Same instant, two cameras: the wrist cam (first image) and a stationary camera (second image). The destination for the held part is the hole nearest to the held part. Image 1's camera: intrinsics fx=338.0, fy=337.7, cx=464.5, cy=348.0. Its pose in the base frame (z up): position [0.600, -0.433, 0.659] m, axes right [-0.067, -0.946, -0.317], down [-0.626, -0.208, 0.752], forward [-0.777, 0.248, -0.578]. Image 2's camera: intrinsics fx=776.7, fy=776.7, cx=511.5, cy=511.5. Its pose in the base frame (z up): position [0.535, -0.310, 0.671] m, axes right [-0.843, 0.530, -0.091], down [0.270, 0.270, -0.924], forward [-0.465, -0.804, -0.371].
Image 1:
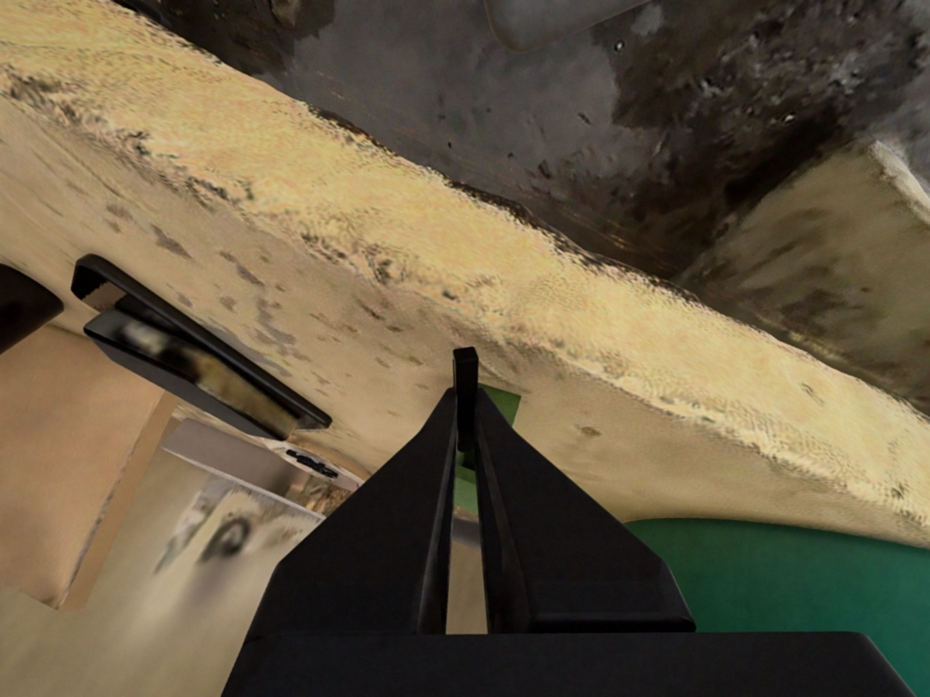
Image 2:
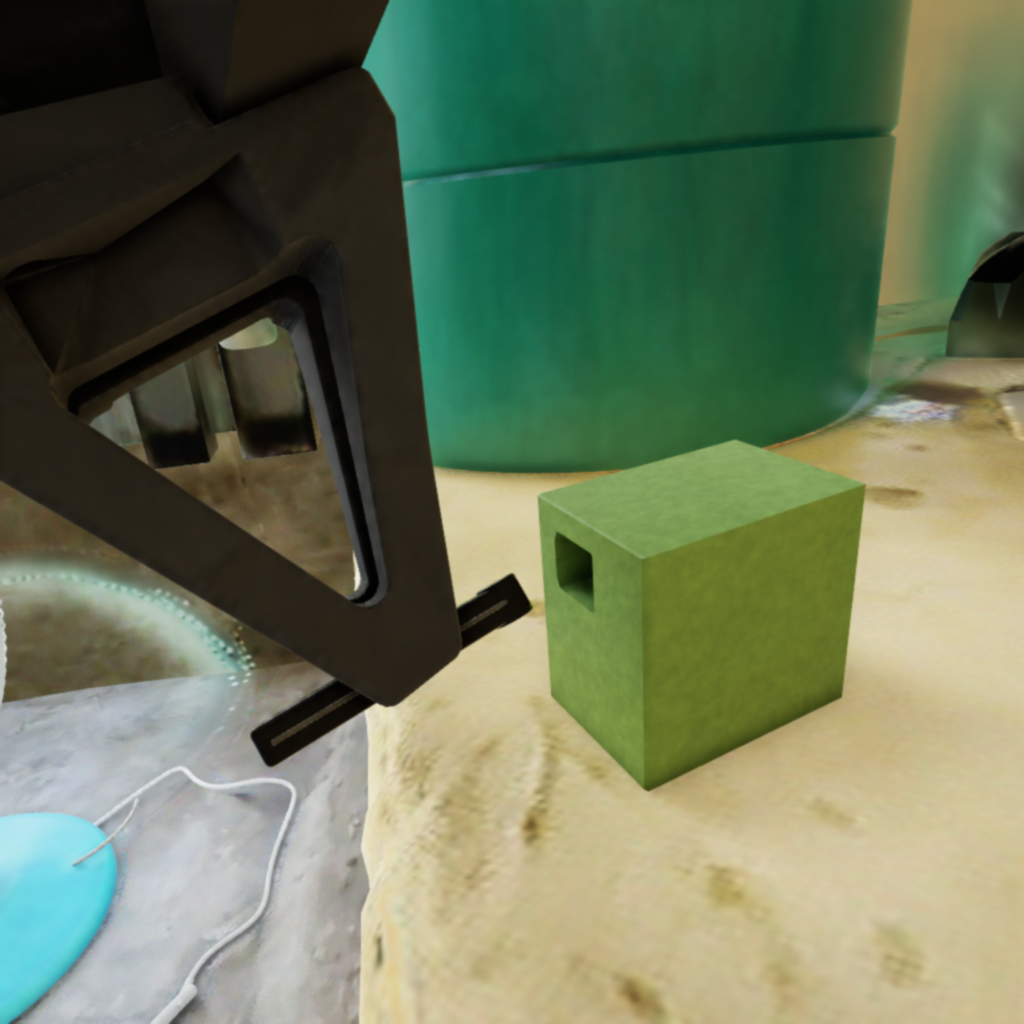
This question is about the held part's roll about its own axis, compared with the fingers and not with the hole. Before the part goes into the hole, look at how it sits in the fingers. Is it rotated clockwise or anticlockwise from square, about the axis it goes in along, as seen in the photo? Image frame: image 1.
It's rotated anticlockwise from square.
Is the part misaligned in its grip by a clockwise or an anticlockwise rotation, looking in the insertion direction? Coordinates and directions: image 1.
Anticlockwise
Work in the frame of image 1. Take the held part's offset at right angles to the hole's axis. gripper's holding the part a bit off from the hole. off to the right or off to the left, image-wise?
to the left
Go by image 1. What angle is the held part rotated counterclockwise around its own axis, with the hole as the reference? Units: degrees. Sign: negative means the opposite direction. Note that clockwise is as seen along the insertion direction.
32.6
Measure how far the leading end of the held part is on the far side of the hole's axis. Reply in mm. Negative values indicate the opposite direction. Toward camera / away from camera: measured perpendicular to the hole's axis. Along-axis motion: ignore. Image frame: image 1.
0
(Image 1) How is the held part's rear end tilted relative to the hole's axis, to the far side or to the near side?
Far side
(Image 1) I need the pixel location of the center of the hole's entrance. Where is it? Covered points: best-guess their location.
(473, 455)
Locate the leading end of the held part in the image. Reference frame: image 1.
(465, 444)
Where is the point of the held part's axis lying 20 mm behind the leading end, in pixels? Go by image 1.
(465, 411)
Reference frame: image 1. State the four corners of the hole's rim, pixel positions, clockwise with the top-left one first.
(463, 437), (491, 447), (483, 474), (453, 463)
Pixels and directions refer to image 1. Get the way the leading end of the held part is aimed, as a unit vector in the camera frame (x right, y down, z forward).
[0.00, 0.76, 0.65]
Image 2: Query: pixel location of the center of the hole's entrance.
(573, 570)
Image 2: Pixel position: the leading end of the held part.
(521, 590)
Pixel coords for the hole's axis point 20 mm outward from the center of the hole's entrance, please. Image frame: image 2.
(470, 604)
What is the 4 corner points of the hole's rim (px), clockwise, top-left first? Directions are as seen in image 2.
(553, 529), (592, 554), (594, 614), (557, 585)
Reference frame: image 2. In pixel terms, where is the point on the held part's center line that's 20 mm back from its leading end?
(417, 653)
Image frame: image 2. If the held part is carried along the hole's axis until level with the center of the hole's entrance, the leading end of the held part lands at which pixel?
(582, 570)
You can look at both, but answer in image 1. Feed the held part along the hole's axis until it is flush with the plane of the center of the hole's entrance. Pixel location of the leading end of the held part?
(465, 456)
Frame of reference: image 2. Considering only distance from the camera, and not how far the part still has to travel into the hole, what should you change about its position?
Move it farther from the camera
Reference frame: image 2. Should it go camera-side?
No.
